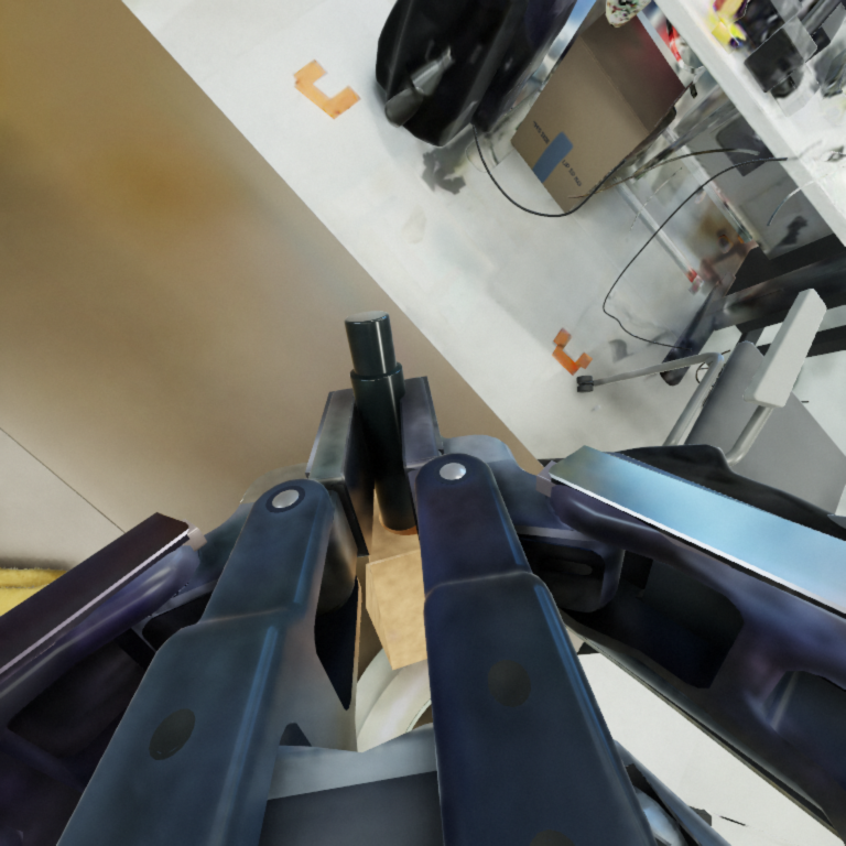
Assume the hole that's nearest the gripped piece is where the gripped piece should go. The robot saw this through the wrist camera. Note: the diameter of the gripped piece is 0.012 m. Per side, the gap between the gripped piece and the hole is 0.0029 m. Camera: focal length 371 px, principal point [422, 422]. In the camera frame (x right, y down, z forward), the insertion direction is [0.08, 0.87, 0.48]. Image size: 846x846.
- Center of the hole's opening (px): [409, 512]
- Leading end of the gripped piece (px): [402, 515]
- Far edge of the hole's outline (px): [406, 492]
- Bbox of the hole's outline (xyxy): [378, 492, 440, 535]
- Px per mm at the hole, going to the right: 3.5
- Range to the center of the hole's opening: 11.1 cm
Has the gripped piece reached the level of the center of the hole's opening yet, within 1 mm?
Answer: Yes
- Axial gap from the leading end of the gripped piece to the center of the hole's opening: 0.9 mm
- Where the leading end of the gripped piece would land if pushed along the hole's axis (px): [402, 517]
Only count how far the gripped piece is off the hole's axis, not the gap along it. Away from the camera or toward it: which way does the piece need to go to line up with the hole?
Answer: away
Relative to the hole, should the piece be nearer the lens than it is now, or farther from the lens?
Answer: Farther
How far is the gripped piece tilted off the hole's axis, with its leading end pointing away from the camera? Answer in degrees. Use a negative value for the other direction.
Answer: 1
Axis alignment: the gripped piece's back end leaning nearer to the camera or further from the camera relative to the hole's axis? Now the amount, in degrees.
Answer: Nearer, 1 deg
